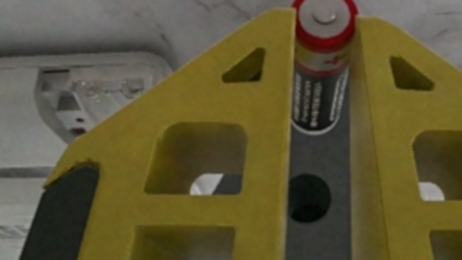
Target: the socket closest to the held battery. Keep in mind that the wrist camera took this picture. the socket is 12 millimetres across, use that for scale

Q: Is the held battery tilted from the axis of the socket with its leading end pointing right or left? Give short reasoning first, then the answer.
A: Leading end at (313,111)
30 mm back along its center line: (320,51)
If it were straight, that would be at (308,38)
The difference has a component of 10.3 px right
At about 6.18 px/mm, that's 10.3 / 6.18 = 1.7 mm
Its rear end leans asin(1.7 / 30) = 3° that way, so its leading end points left
So: left

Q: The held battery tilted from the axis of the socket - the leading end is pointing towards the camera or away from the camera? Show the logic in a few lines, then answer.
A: If it were straight, the held battery would be seen about 23° from end-on
It's seen about 19° from end-on
Its rear end leans 23 - 19 = 4° towards the camera, so its leading end points away from the camera
So: away

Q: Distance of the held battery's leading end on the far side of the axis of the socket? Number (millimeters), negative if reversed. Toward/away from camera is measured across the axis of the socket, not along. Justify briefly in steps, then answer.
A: Leading end at (313,111), socket at (306,198)
Gap along the axis ≈ 36.7 mm
Pushed straight in, it lands at (317,170)
Its miss has a component of 26.2 px away from the camera
Scale that way ≈ 4.06 px/mm
Offset = 26.2 / 4.06 = 6.5 mm
So: +6.5

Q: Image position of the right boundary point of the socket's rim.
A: (331,195)

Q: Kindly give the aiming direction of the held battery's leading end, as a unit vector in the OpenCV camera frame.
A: [-0.05, 0.44, 0.90]
